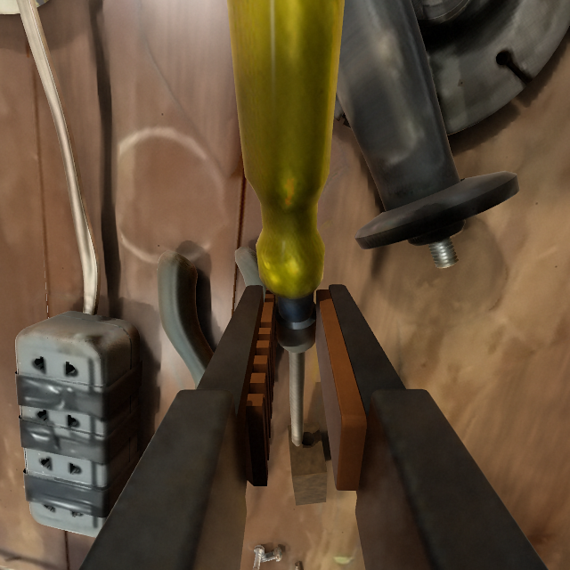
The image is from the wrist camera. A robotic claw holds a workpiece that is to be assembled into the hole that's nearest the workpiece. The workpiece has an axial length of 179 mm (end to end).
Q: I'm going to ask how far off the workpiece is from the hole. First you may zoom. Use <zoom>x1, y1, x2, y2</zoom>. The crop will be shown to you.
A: <zoom>250, 380, 350, 480</zoom>
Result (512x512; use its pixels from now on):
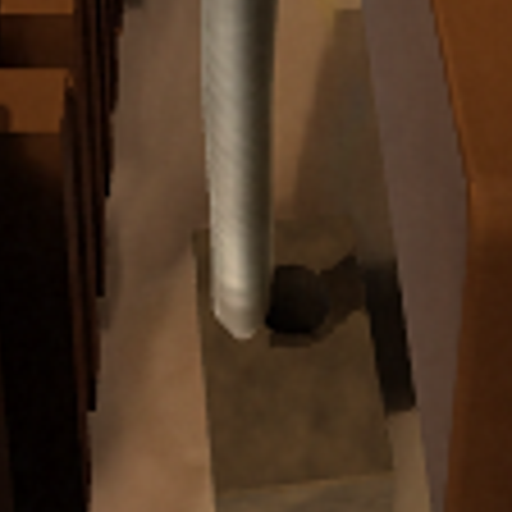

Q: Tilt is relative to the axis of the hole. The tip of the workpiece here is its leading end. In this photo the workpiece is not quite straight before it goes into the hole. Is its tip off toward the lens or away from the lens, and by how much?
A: Away from the lens, 2.8°

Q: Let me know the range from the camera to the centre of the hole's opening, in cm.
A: 15.3 cm

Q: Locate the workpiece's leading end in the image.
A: [242, 328]

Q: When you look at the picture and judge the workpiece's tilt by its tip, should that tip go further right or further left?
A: The tip should go further right.

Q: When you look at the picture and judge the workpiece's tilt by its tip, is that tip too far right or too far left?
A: The tip is too far left.

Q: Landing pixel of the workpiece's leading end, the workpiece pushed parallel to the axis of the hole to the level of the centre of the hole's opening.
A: [245, 364]

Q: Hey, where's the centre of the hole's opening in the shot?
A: [290, 300]

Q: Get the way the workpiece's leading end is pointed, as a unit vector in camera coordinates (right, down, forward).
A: [0.02, 0.76, 0.65]

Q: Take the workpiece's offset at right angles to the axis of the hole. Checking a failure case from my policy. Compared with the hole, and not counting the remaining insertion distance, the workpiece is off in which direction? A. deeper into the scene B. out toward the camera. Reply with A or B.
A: B

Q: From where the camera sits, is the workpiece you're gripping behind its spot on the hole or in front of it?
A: In front

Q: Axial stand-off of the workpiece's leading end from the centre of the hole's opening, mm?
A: 7.0 mm

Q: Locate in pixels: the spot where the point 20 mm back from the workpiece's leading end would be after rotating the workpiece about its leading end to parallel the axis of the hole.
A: [230, 210]
